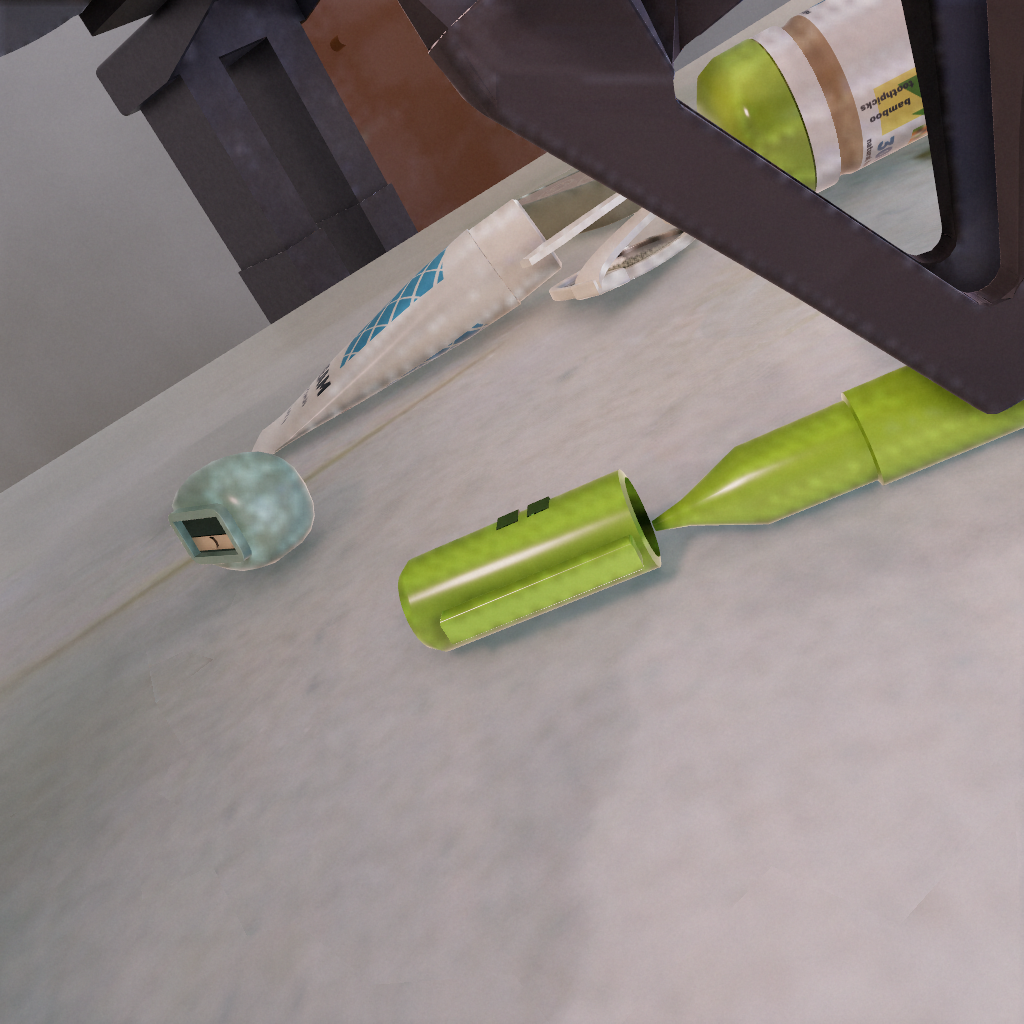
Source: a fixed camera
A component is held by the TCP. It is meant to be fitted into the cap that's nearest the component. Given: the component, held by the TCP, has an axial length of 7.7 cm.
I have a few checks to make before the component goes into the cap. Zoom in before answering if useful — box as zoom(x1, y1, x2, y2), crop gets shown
zoom(600, 390, 860, 650)
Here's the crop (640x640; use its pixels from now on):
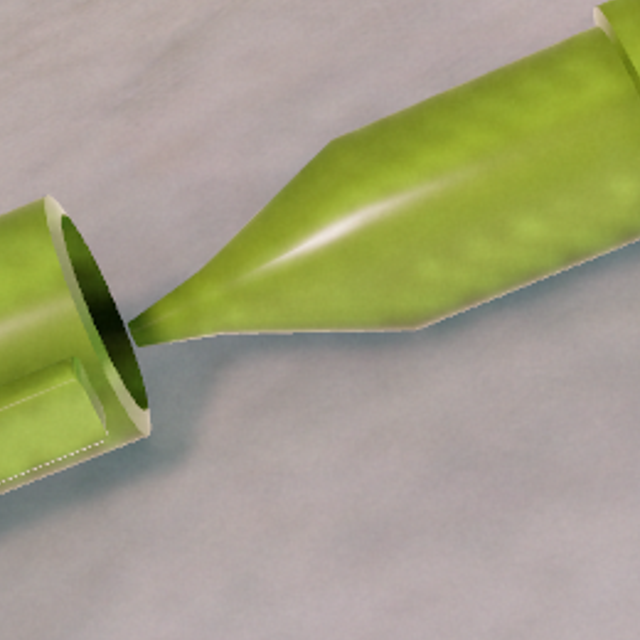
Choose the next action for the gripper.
It's lined up and straight, so slide it straight in.
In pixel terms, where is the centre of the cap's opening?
(104, 312)
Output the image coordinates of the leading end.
(133, 335)
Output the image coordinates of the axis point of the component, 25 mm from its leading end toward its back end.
(541, 164)
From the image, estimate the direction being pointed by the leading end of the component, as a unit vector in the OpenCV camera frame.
[-0.89, 0.39, 0.25]
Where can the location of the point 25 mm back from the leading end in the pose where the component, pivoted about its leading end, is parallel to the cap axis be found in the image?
(542, 167)
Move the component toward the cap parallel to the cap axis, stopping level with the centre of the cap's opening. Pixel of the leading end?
(118, 341)
